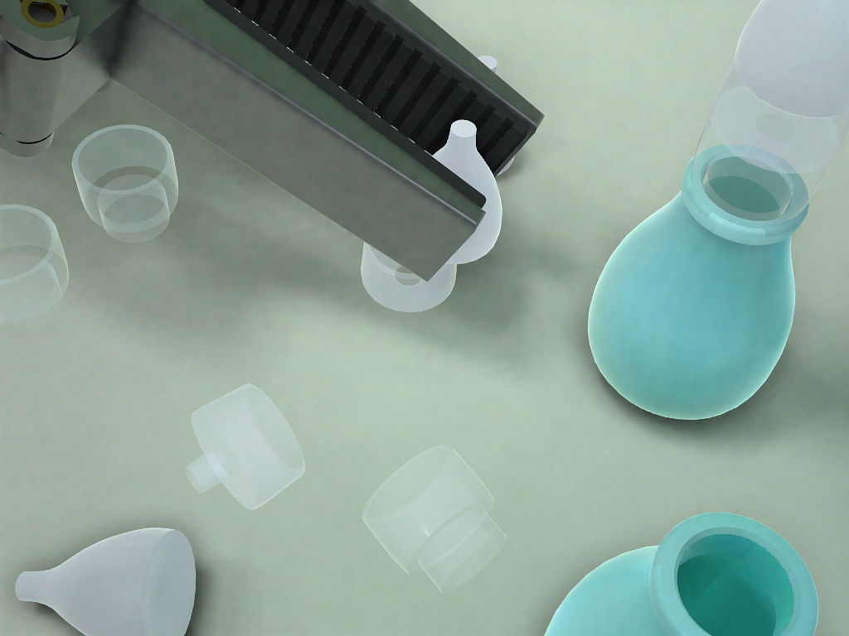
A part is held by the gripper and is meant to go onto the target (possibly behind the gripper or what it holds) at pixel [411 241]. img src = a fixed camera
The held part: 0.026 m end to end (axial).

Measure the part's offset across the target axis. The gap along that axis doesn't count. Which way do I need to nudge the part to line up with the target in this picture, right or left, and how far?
Left, 7.3 mm

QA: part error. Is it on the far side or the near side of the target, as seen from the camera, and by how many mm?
Near side, 1.2 mm

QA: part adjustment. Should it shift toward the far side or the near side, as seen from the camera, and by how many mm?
Far side, 1.2 mm

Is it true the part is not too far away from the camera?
Yes
